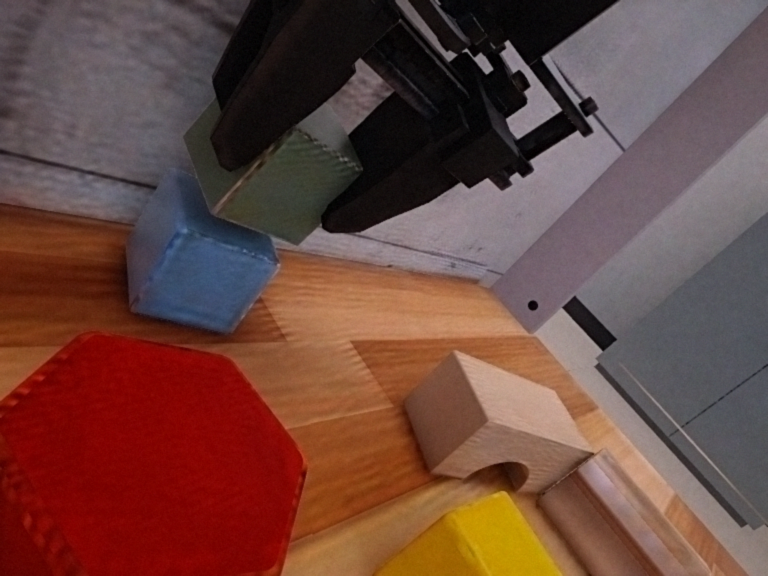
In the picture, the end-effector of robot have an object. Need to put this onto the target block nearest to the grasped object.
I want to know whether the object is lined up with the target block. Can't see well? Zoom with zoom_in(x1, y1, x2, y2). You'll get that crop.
zoom_in(90, 30, 360, 300)
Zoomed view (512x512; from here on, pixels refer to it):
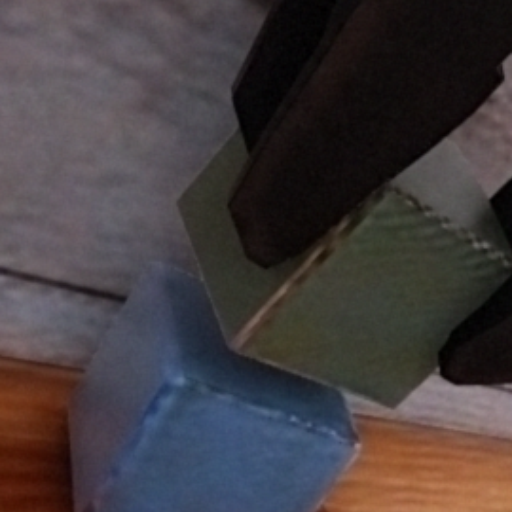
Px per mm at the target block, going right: 7.3

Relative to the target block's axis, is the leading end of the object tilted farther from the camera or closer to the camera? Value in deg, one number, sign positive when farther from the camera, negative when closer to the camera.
+1
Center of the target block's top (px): (259, 350)
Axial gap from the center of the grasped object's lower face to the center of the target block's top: 7.6 mm
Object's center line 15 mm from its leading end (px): (355, 237)
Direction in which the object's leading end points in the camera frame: [-0.72, 0.60, 0.35]
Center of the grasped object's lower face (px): (286, 310)
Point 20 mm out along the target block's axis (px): (332, 241)

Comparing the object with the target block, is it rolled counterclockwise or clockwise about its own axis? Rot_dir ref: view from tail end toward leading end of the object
Counterclockwise

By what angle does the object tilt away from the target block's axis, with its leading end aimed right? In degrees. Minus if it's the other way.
-8
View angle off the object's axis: 65°

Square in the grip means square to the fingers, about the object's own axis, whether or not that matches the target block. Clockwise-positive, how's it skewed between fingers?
-12°
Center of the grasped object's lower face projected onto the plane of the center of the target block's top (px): (259, 350)
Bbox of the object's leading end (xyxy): [170, 198, 394, 413]
